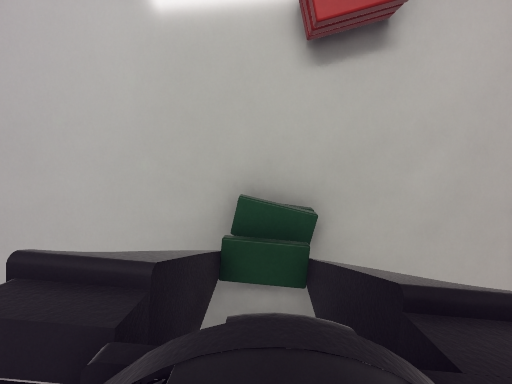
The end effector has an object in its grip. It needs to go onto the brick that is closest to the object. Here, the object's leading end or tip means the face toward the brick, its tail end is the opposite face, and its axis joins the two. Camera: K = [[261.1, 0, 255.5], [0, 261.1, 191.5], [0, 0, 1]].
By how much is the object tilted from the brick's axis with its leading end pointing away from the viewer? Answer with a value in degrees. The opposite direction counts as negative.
6

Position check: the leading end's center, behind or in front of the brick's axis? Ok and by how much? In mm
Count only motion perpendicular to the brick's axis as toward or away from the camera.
15.0 mm behind

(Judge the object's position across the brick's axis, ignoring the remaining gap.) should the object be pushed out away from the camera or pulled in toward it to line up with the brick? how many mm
pulled in toward the camera, 15.0 mm

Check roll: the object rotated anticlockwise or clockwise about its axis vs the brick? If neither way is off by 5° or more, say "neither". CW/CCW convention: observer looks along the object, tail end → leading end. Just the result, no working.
Anticlockwise

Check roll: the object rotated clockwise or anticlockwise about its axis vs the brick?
Anticlockwise
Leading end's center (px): [263, 259]
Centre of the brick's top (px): [274, 225]
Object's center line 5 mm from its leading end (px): [264, 262]
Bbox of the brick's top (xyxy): [229, 195, 319, 253]
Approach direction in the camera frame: [0.02, -0.18, 0.98]
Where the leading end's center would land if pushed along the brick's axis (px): [263, 253]
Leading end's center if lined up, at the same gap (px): [274, 229]
